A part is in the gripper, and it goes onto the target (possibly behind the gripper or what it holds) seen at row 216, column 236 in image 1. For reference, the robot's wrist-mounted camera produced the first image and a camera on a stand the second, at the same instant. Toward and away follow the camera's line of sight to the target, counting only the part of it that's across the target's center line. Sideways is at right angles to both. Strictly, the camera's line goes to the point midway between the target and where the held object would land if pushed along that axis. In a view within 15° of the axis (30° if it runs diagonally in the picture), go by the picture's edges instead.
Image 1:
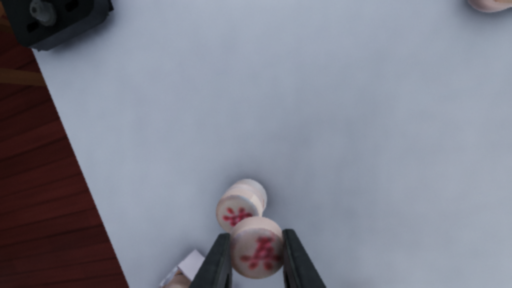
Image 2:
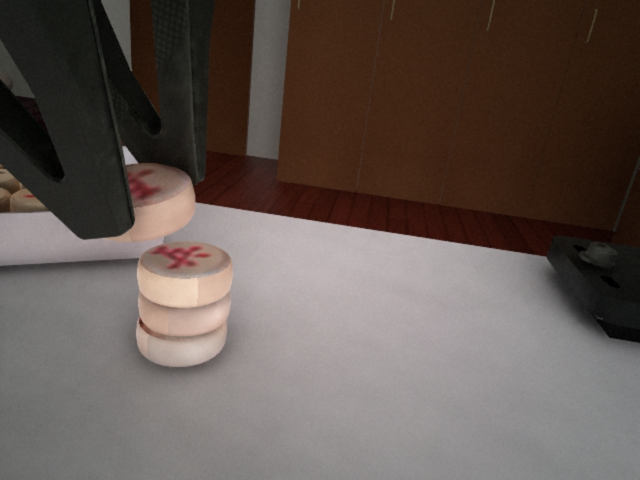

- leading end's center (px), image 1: [256, 240]
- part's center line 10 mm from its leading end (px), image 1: [256, 254]
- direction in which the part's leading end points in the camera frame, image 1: [0.00, -0.18, 0.98]
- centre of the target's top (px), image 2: [186, 256]
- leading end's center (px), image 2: [142, 217]
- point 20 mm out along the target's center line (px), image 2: [187, 189]
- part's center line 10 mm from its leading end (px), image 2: [135, 181]
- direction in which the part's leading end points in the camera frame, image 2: [-0.02, 0.85, 0.53]
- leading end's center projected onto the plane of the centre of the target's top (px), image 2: [143, 271]
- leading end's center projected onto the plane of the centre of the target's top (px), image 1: [262, 222]
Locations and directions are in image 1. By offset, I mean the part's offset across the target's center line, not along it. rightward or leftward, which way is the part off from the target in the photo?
rightward
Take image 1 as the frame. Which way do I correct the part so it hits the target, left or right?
left
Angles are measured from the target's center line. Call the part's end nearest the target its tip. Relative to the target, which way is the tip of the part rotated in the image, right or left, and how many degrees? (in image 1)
Left, 10.5 degrees
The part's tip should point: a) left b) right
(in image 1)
b
